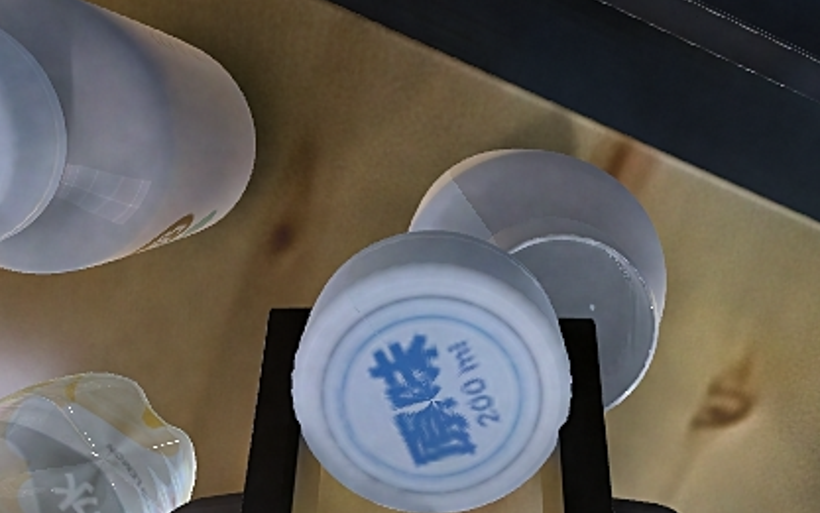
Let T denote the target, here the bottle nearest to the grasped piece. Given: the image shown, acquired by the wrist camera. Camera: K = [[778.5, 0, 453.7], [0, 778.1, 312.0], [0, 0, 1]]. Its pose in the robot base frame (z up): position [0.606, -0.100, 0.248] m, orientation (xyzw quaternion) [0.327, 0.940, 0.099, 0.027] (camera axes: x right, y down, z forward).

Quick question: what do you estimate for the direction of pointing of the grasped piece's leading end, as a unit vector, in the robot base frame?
[-0.10, -0.12, -0.99]
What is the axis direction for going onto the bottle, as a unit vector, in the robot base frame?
[0.00, 0.00, -1.00]
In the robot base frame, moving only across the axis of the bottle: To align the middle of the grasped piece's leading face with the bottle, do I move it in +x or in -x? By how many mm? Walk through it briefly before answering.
Move right ≈ 20.7 mm, along [-0.79, 0.62, 0.00]
Move down in the image ≈ -2.0 mm, along [0.62, 0.79, 0.00]
x: 20.7 × -0.79 + -2.0 × 0.62 = -17.6 mm
Answer: 17.6 mm -x
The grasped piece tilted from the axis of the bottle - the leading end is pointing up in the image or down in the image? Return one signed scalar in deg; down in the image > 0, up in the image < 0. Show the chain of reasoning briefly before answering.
Leading end at (433,351)
10 mm back along its center line: (432,378)
If it were straight, that would be at (433,368)
The difference has a component of 10.1 px down in the image
At about 6.58 px/mm, that's 10.1 / 6.58 = 1.5 mm
Its back end leans asin(1.5 / 10) = 9° that way, so its leading end points up in the image
Answer: -9
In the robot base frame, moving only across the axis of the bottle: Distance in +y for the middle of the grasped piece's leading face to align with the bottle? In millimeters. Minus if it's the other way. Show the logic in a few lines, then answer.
Move right ≈ 20.7 mm, along [-0.79, 0.62, 0.00]
Move down in the image ≈ -2.0 mm, along [0.62, 0.79, 0.00]
y: 20.7 × 0.62 + -2.0 × 0.79 = 11.3 mm
Answer: 11.3
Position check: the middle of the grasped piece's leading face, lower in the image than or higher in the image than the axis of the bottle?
lower
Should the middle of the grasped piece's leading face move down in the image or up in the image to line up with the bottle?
up
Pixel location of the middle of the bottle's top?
(559,330)
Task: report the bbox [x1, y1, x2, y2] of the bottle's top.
[458, 229, 658, 424]
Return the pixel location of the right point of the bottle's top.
(659,329)
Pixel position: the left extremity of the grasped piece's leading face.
(307,351)
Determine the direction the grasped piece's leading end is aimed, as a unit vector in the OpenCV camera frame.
[-0.01, -0.35, 0.94]
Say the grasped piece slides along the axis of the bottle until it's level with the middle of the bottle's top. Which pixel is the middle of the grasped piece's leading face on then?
(434,342)
